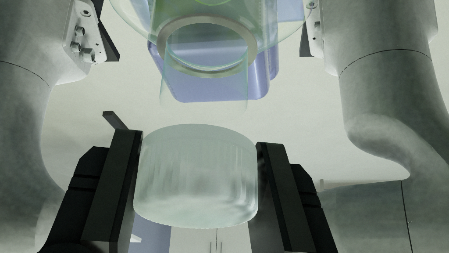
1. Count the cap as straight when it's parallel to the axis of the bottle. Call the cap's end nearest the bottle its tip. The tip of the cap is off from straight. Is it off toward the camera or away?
away
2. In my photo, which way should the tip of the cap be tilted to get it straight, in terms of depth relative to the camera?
Toward the camera
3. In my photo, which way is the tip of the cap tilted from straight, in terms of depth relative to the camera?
Away from the camera
